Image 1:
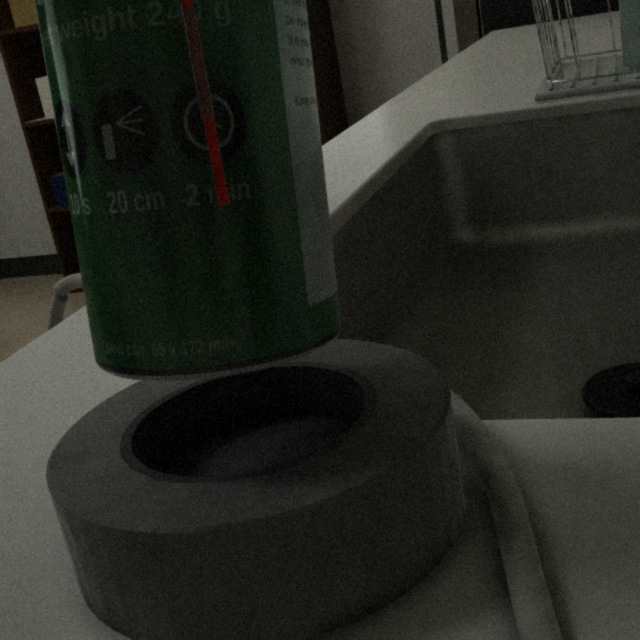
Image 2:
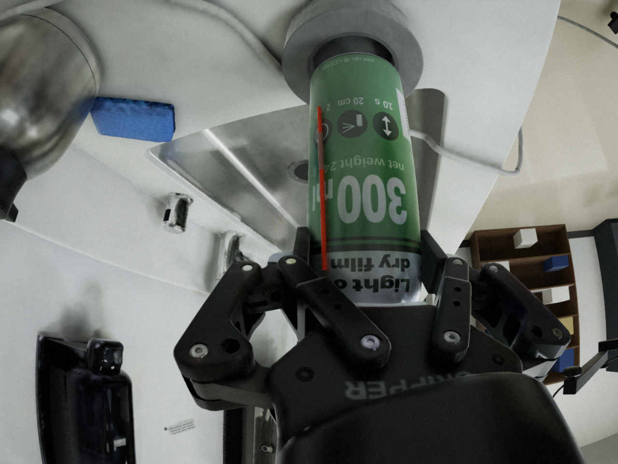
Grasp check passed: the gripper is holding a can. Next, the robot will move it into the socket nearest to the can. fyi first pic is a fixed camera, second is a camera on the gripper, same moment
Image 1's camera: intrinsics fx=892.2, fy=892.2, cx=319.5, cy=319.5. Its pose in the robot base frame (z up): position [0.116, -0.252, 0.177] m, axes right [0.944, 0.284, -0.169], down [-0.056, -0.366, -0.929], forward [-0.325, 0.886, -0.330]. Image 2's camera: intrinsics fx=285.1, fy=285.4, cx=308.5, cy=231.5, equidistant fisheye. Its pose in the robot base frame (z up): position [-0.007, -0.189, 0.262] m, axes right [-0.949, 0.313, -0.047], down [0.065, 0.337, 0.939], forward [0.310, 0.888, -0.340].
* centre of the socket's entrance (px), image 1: (248, 415)
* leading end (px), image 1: (221, 349)
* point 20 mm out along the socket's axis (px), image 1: (234, 350)
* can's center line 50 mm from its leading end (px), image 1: (195, 162)
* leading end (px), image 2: (355, 82)
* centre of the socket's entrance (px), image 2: (353, 69)
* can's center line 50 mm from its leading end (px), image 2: (359, 139)
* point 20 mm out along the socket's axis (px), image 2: (354, 85)
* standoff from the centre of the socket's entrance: 22.3 mm
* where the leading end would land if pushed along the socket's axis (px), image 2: (353, 65)
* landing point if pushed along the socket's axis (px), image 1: (237, 423)
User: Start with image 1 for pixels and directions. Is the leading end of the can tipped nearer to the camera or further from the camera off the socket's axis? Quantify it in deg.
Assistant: nearer, 6.9 degrees
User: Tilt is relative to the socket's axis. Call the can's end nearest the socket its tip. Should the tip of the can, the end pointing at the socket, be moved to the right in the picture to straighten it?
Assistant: Yes
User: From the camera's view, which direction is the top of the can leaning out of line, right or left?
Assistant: Right
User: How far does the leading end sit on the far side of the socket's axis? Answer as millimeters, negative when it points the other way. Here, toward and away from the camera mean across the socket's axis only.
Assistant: -3.6
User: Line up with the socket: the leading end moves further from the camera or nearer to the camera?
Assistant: further
